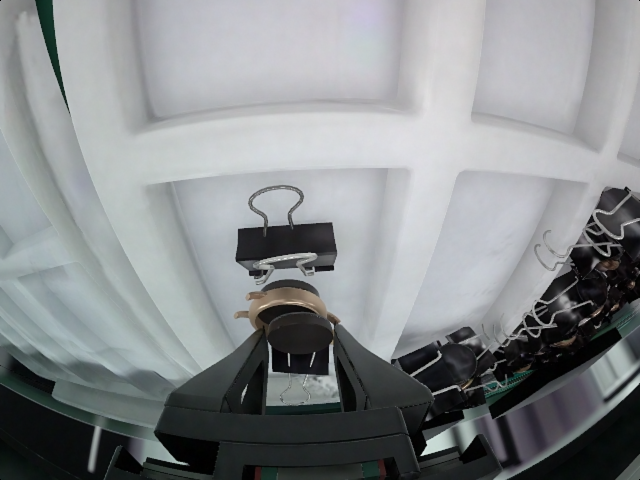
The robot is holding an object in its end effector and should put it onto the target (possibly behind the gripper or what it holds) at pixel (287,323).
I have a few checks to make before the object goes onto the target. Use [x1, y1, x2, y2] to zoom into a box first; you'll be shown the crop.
[220, 220, 400, 400]
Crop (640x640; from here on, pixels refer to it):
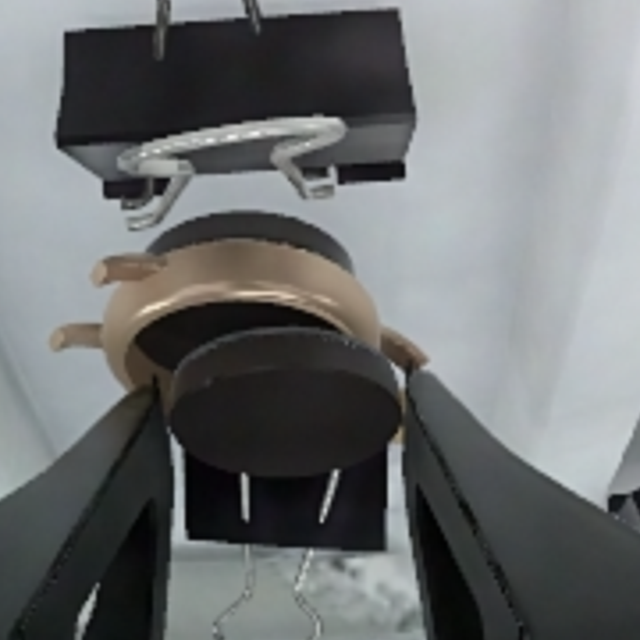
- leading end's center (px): (284, 388)
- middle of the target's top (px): (241, 369)
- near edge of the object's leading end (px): (285, 325)
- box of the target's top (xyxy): [107, 289, 372, 433]
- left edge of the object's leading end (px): (172, 388)
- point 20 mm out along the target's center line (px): (242, 490)
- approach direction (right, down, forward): [-0.08, -0.64, 0.76]
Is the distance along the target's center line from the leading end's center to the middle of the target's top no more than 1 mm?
yes
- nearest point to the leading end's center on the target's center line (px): (241, 372)
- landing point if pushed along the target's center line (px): (284, 385)
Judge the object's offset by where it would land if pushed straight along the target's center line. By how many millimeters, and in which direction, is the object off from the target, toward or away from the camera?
5 mm away from the camera
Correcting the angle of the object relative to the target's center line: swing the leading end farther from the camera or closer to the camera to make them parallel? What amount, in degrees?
farther, 1 degree
